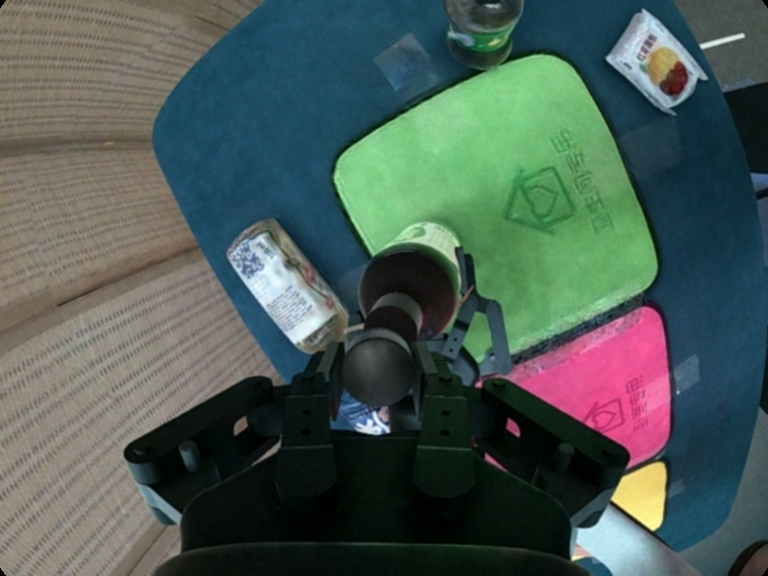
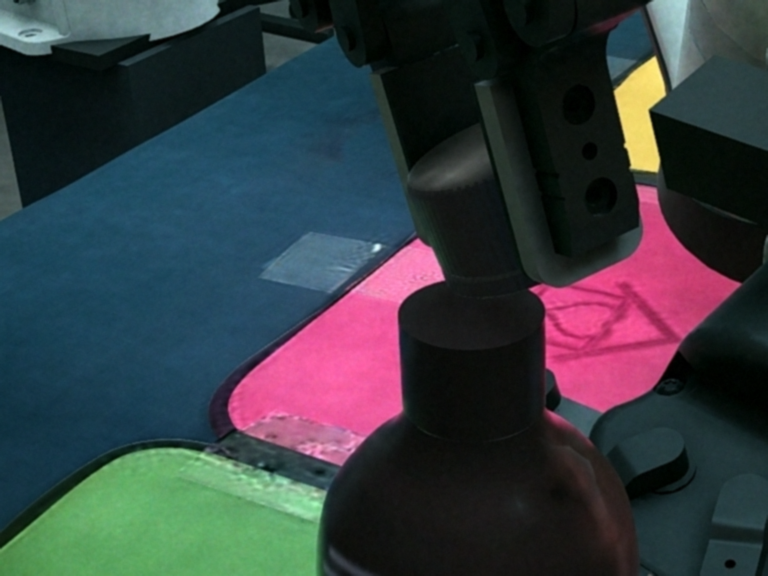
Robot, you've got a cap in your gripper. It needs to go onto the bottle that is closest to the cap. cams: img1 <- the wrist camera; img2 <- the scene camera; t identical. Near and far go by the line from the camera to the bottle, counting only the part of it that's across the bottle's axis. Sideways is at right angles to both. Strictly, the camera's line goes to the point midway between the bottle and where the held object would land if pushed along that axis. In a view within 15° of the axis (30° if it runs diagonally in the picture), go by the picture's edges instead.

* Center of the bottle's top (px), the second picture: (471, 311)

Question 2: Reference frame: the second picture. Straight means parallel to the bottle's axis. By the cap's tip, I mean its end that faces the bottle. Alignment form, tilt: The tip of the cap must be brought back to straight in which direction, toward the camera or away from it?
The tip must be brought back 4° away from the camera.
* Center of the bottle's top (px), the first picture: (390, 331)
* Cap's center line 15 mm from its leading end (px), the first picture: (377, 369)
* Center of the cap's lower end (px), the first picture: (378, 359)

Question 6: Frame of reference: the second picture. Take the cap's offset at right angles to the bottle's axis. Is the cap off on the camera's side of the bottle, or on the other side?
the other side

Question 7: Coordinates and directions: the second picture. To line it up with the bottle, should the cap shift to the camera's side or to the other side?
the camera's side
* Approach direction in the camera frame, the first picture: [0.23, -0.31, 0.92]

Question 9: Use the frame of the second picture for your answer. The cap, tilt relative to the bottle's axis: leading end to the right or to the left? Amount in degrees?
20° right

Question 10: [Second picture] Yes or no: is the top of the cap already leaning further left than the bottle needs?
yes
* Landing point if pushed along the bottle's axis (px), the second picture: (531, 303)
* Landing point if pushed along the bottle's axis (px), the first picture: (383, 349)
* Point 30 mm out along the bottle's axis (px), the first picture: (374, 361)
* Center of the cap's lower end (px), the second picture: (530, 254)
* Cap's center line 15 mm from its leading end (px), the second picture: (500, 183)
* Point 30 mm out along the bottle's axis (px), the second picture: (466, 165)
